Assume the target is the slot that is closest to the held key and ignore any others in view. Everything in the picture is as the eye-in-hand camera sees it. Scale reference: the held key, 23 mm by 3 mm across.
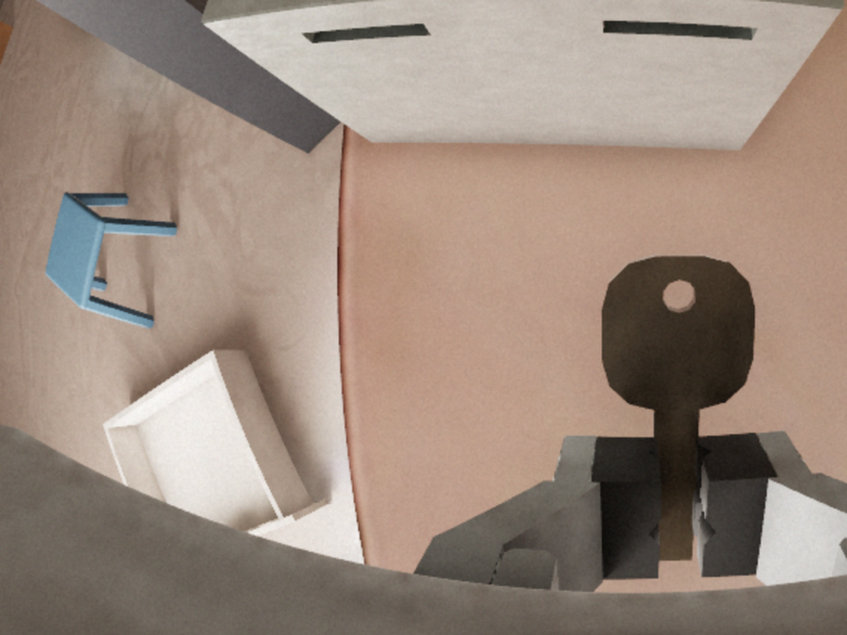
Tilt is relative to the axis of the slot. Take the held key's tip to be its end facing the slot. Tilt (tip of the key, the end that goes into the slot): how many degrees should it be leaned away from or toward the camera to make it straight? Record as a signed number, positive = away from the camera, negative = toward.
11°

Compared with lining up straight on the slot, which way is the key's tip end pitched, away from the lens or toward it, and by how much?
Toward the lens, 11°

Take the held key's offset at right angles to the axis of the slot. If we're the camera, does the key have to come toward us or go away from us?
toward us

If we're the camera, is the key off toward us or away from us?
away from us
